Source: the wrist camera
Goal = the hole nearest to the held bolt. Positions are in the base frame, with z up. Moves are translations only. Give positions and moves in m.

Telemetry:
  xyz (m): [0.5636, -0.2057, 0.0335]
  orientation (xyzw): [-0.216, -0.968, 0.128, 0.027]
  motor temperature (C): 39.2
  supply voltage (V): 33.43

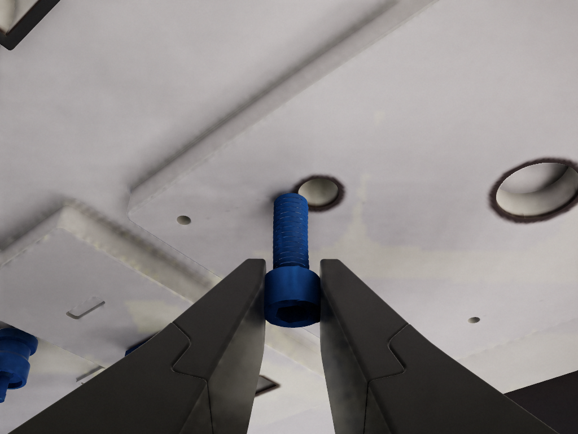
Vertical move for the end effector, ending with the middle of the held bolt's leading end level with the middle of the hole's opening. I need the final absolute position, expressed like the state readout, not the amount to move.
[0.5636, -0.2057, 0.0323]

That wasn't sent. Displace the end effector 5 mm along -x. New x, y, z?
[0.5586, -0.2057, 0.0335]
